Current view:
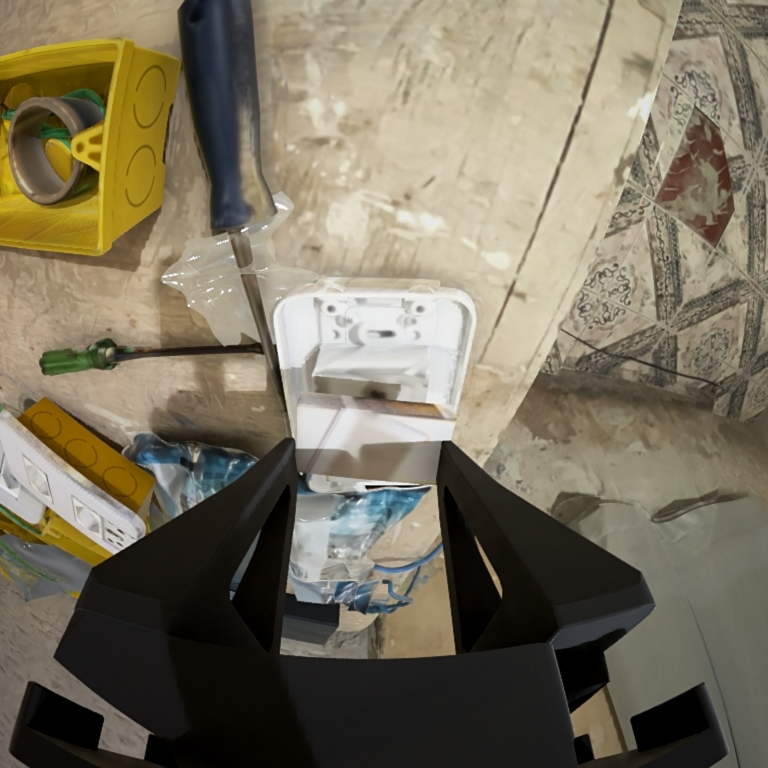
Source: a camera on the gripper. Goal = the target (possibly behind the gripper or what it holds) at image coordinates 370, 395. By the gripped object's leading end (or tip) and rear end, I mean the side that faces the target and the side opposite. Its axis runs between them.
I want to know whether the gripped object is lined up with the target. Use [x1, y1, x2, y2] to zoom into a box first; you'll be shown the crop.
[260, 280, 480, 500]
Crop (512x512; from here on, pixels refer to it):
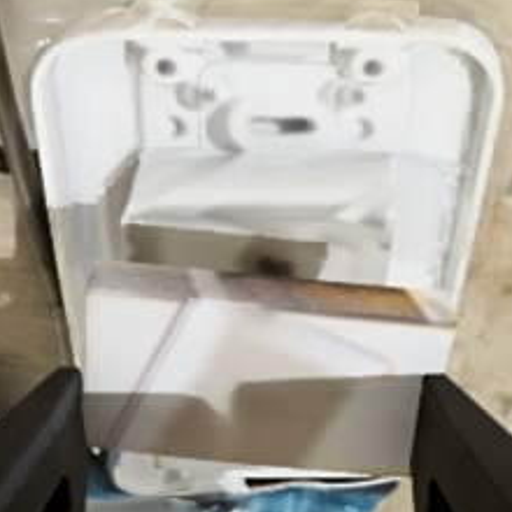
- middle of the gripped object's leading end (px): (259, 364)
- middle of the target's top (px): (256, 268)
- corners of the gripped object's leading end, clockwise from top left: (91, 255), (447, 291), (405, 454), (88, 426)
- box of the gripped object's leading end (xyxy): [88, 255, 447, 454]
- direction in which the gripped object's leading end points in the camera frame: [-0.04, -0.44, 0.90]
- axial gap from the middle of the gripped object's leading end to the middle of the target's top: 33.6 mm
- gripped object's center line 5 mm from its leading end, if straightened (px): (259, 391)
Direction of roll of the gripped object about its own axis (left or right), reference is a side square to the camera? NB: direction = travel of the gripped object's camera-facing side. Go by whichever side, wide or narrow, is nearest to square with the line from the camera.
right
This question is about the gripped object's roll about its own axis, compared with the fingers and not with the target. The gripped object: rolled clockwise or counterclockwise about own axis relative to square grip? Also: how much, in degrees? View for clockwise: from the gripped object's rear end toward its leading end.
clockwise, 6 degrees
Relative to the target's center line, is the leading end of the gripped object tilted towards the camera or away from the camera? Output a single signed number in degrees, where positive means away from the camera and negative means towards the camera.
13
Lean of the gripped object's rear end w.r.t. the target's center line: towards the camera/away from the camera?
towards
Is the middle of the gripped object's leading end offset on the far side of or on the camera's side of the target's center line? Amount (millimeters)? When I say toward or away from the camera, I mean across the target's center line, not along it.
camera's side, 12.1 mm
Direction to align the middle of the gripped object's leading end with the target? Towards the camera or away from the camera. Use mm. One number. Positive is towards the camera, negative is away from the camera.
-12.1
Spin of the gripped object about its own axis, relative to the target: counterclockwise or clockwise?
clockwise
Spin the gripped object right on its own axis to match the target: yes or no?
no
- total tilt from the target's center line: 13 degrees
